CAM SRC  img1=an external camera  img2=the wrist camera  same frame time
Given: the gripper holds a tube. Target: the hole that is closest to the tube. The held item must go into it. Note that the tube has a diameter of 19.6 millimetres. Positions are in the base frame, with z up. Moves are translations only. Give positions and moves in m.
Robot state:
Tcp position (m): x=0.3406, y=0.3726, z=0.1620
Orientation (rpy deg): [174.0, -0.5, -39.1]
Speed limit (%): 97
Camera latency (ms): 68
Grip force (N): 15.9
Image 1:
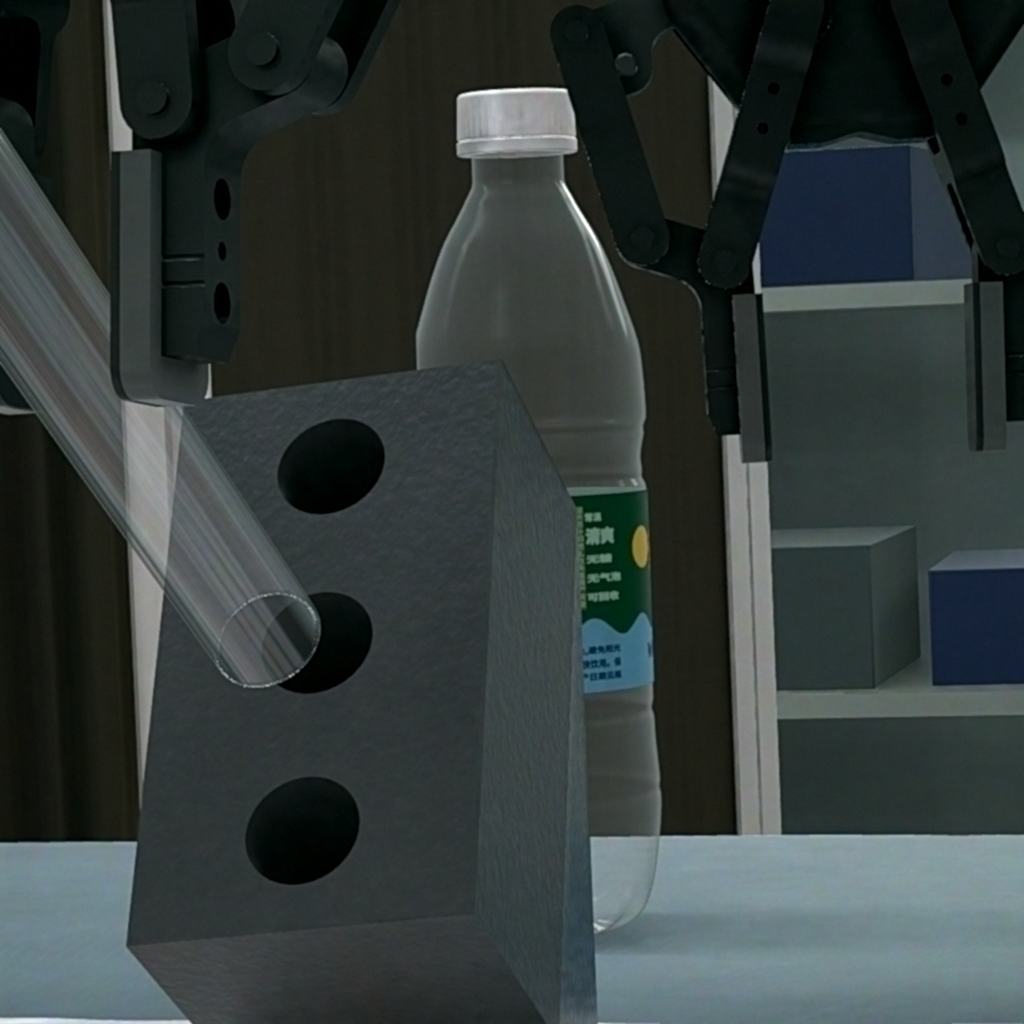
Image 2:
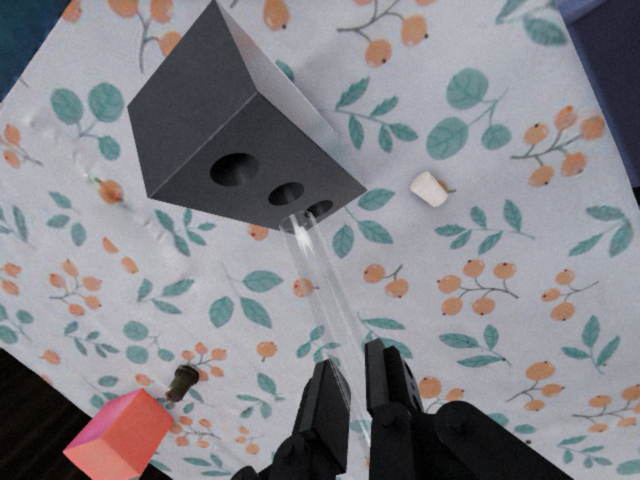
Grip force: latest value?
15.9 N
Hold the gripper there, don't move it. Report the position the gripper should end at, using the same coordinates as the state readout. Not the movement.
x=0.3406, y=0.3726, z=0.1620
